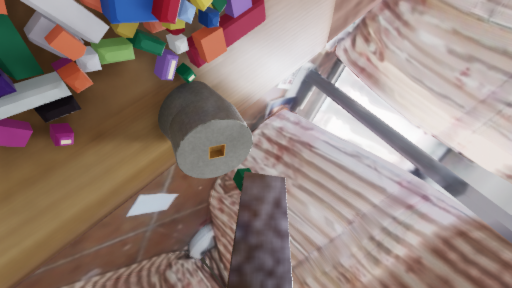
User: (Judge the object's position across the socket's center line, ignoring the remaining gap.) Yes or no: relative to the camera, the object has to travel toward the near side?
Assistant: No
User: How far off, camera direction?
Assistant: 10.8 mm too close to the camera.
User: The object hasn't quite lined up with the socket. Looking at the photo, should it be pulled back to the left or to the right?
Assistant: It should be pulled back to the left.
